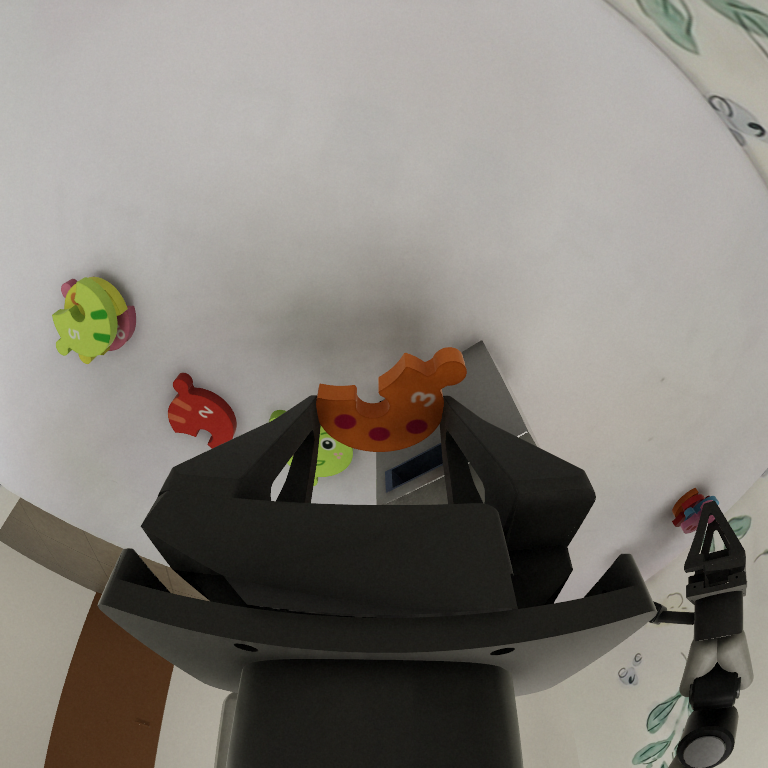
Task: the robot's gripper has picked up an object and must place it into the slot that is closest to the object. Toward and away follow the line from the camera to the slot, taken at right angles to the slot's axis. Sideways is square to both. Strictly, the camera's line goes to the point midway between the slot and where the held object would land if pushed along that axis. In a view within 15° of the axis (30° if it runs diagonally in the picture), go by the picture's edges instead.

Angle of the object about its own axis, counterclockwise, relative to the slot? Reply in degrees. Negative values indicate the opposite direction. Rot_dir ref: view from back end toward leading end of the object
-5
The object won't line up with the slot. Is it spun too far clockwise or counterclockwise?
It's spun 5° too far clockwise.
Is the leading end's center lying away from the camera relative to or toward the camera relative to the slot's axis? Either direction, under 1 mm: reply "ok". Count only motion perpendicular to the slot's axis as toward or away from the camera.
ok
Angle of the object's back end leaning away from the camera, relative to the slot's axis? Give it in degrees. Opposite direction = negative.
-6
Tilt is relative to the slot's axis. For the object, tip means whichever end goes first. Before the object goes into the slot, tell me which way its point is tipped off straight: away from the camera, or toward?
Away
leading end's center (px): (413, 437)
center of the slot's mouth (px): (433, 458)
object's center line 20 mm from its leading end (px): (386, 412)
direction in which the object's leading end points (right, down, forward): [0.58, 0.60, 0.56]
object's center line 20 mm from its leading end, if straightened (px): (386, 408)
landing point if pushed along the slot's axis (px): (432, 458)
